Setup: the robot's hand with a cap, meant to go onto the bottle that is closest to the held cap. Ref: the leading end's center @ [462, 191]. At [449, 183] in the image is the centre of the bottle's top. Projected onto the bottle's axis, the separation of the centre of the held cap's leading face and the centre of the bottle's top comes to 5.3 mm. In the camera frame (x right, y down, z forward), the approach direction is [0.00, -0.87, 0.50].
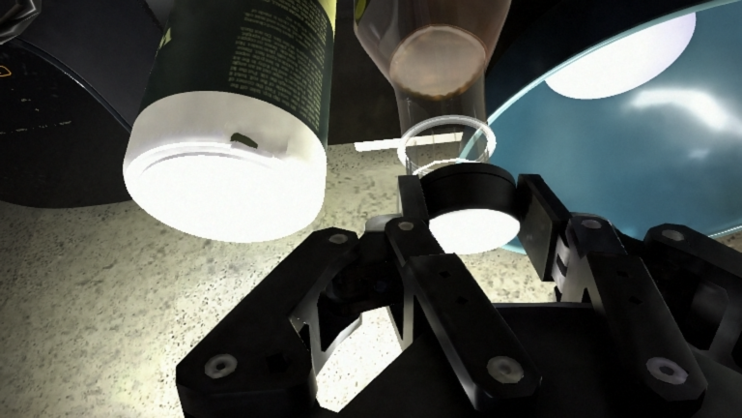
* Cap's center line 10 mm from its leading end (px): [465, 214]
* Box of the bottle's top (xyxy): [406, 158, 492, 204]
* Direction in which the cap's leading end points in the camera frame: [-0.01, -0.86, 0.51]
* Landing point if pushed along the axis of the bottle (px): [461, 179]
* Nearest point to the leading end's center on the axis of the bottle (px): [450, 195]
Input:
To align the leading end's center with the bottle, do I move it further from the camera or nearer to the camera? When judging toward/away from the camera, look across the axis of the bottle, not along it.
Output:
Further
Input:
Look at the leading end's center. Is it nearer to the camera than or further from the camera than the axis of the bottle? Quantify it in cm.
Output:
0.19 cm nearer
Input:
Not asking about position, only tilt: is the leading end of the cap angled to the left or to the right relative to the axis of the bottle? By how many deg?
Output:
1° left
